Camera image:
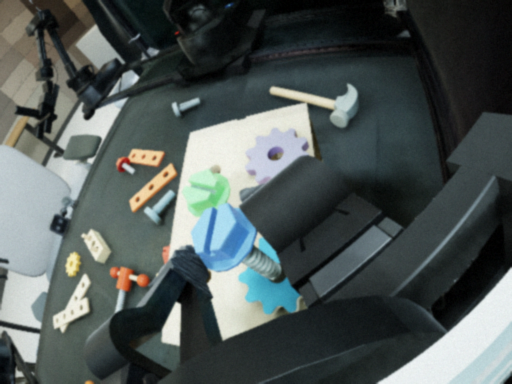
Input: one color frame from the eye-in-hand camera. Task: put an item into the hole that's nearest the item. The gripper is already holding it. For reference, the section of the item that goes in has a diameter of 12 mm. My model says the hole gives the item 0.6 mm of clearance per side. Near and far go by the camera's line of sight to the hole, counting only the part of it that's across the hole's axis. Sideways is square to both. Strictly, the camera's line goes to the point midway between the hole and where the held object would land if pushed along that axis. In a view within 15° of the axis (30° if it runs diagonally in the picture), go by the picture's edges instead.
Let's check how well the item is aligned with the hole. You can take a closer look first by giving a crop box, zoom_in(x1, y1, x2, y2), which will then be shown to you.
zoom_in(210, 200, 310, 300)
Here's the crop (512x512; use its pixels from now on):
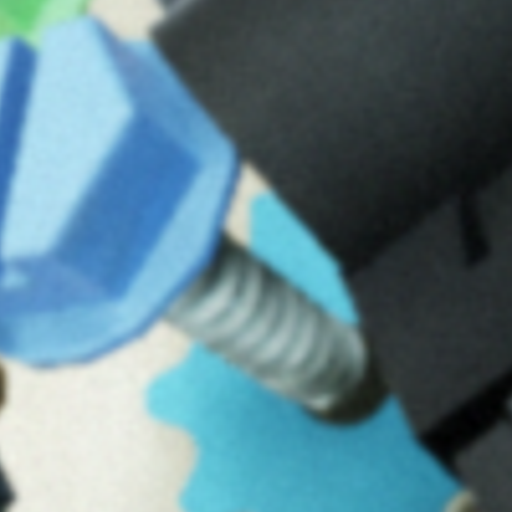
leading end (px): (329, 366)
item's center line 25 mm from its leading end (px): (218, 288)
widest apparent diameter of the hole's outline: 106 px
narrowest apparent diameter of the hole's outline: 100 px
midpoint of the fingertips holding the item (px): (61, 128)
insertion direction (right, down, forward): [0.36, 0.44, 0.83]
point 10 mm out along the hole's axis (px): (318, 361)
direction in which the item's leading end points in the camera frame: [0.52, 0.56, 0.65]
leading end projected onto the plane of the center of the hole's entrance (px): (342, 373)

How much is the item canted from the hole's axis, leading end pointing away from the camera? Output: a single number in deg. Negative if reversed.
-15

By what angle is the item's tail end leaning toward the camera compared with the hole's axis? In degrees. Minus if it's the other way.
-15

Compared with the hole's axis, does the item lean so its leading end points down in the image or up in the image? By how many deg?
4° down
